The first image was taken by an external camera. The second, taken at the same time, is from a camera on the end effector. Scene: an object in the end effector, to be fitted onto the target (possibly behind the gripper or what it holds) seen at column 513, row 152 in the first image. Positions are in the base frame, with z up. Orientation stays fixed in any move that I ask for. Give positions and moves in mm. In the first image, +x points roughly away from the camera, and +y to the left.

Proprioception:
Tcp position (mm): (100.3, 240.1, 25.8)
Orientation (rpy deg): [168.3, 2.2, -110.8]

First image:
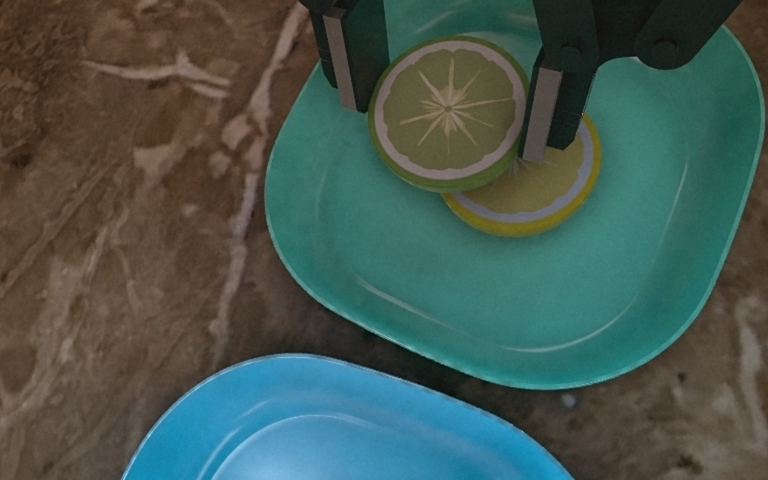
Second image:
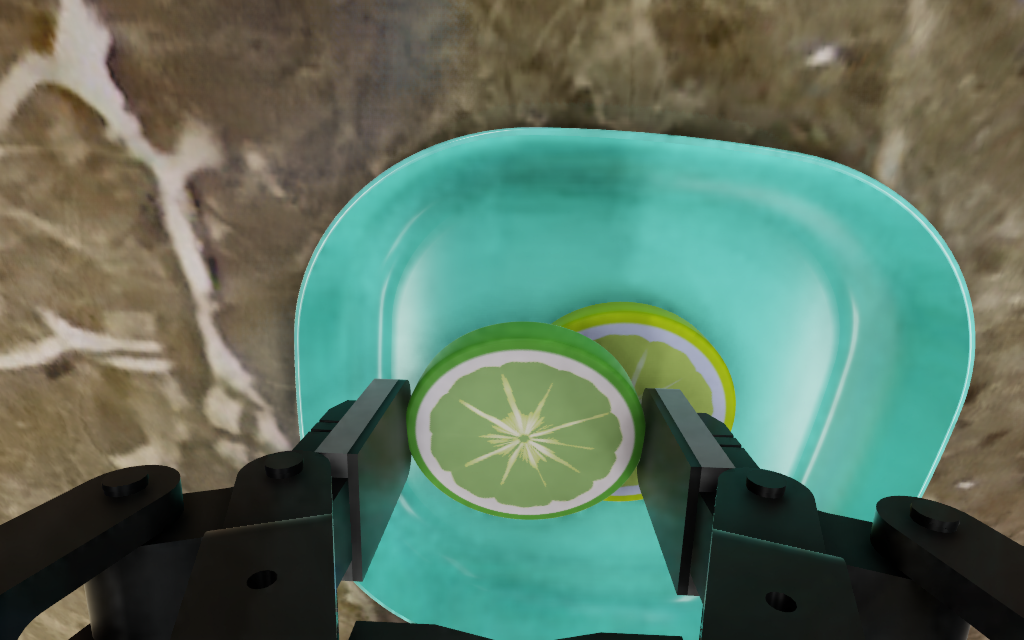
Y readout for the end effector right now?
240.1

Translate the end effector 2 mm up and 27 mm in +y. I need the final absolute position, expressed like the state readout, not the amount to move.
(100.3, 267.1, 27.8)
